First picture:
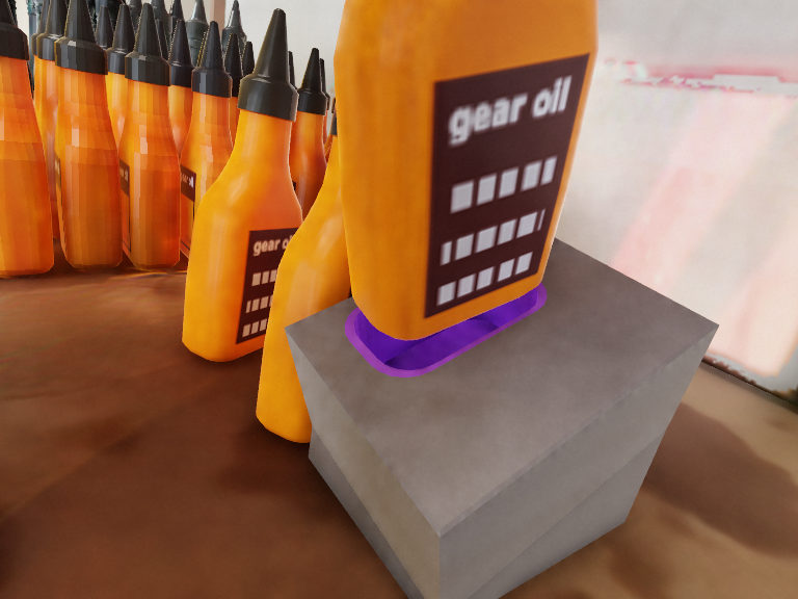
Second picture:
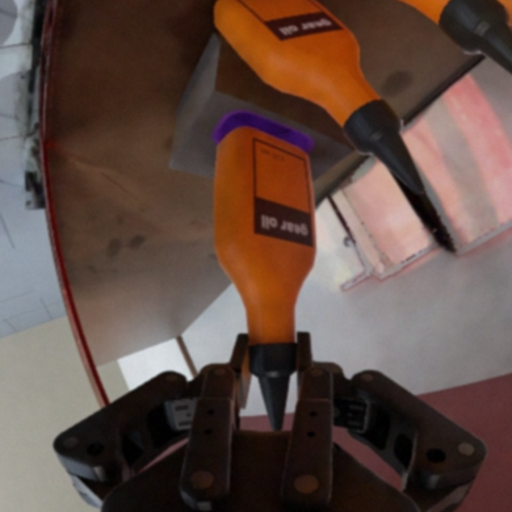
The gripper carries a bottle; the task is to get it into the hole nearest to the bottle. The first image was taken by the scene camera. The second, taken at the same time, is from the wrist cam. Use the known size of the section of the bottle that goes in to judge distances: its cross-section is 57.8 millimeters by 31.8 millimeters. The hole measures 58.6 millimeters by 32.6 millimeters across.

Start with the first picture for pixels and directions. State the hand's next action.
Swing the bottle's tail end 3.2 deg left, pivoting on its leading end. Turn it 4.5 deg counterclockwise, as seen from its tail end. Then push it straight in.
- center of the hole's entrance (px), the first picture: (448,307)
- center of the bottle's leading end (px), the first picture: (448,290)
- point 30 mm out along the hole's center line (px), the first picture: (449,222)
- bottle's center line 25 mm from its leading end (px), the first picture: (454,218)
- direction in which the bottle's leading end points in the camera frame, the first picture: [0.00, 0.75, 0.66]
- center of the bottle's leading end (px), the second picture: (264,148)
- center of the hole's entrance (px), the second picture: (264,140)
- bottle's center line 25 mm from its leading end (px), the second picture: (265,182)
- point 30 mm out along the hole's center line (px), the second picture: (265,178)
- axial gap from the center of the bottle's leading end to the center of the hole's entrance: 6.8 mm
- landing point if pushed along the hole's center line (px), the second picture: (263,140)
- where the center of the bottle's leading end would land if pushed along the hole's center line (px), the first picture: (448,308)

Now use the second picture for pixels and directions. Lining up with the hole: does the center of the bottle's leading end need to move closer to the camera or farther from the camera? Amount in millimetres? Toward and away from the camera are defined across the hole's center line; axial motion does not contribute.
0.2 mm closer
